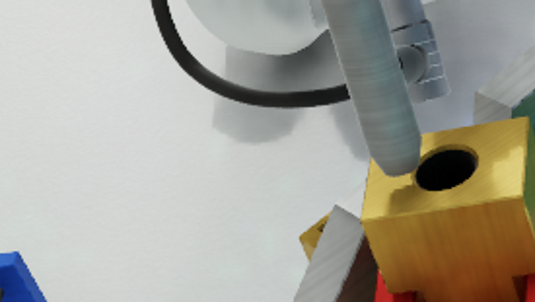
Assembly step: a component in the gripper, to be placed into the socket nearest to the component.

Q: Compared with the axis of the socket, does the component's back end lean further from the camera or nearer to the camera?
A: Further
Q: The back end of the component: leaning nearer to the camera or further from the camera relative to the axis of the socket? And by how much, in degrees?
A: Further, 20.1°
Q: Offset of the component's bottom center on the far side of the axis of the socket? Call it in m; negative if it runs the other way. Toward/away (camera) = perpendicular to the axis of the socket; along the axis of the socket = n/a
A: -0.002
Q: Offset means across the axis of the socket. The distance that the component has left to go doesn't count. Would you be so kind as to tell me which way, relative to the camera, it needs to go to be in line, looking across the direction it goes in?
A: Away from the camera
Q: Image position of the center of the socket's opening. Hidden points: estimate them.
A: (444, 167)
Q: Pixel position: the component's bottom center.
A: (402, 170)
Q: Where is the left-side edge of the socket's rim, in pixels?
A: (415, 178)
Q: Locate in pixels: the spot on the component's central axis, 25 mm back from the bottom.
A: (352, 5)
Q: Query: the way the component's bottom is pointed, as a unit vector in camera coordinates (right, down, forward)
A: [0.30, 0.88, 0.37]
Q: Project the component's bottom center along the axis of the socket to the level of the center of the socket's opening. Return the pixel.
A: (409, 189)
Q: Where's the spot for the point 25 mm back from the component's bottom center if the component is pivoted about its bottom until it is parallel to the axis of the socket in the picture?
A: (352, 32)
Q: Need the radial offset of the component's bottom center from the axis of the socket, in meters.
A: 0.006 m
